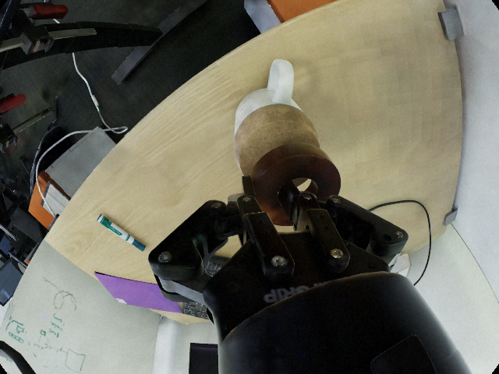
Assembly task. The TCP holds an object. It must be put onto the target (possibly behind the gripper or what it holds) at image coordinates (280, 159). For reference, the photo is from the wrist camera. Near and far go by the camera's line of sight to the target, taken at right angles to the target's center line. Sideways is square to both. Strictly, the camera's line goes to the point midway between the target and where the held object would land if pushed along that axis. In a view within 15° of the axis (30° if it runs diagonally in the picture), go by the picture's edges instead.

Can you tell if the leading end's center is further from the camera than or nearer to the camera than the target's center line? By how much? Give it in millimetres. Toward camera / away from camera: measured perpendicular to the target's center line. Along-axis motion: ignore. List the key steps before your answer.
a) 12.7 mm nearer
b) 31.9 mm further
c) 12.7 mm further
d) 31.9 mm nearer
Leading end at (292,181), target at (280,159)
Gap along the axis ≈ 19.6 mm
Pushed straight on, it lands at (288,169)
Its miss has a component of 11.7 px further from the camera
Scale that way ≈ 0.92 px/mm
Offset = 11.7 / 0.92 = 12.7 mm
Final answer: c

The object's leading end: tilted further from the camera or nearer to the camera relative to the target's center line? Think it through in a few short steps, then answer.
Leading end at (292,181)
10 mm back along its center line: (295,188)
If it were straight, that would be at (294,188)
The difference has a component of 0.5 px further from the camera
At about 0.93 px/mm, that's 0.5 / 0.93 = 0.5 mm
Its tail end leans asin(0.5 / 10) = 3° that way, so its leading end points nearer to the camera
Final answer: nearer

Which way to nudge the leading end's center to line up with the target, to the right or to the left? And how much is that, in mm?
3.8 mm left
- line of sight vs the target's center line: 31°
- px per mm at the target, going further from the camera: 0.9
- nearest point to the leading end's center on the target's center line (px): (284,170)
